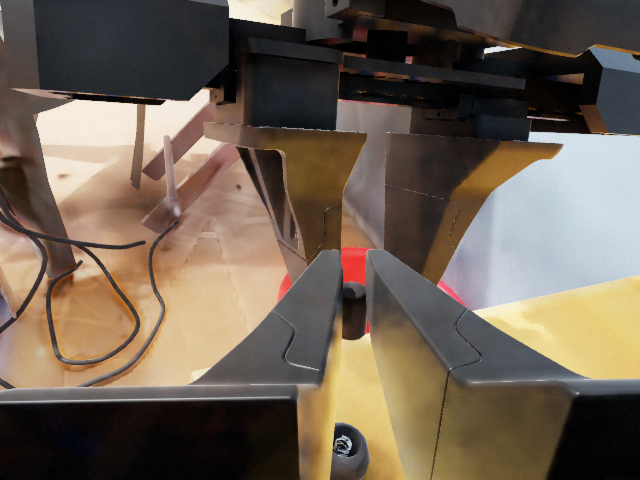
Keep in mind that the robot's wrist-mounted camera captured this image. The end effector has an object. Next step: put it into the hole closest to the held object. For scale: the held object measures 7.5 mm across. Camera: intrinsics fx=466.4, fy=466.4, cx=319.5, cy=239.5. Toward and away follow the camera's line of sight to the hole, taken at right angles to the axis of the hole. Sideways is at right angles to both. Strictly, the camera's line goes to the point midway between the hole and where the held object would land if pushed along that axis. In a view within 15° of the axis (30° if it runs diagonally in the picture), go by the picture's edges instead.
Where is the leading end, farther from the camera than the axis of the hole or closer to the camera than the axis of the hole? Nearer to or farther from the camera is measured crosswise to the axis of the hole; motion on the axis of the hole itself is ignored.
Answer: farther
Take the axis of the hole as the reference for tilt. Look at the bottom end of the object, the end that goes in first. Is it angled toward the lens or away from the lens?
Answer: toward
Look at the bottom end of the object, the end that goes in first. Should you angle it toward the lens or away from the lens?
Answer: away
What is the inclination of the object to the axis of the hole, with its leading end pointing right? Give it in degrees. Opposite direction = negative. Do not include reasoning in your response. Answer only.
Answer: 14
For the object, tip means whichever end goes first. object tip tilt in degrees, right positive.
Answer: 14
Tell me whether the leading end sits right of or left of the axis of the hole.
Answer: left
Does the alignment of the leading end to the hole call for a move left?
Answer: no
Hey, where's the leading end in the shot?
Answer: (350, 331)
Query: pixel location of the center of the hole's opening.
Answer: (345, 441)
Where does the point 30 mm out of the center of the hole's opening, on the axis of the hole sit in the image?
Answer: (373, 374)
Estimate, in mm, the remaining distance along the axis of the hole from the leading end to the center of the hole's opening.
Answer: 35.7 mm
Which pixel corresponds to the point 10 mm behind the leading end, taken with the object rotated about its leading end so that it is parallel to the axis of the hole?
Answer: (360, 302)
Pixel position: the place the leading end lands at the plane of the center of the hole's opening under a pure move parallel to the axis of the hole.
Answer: (321, 413)
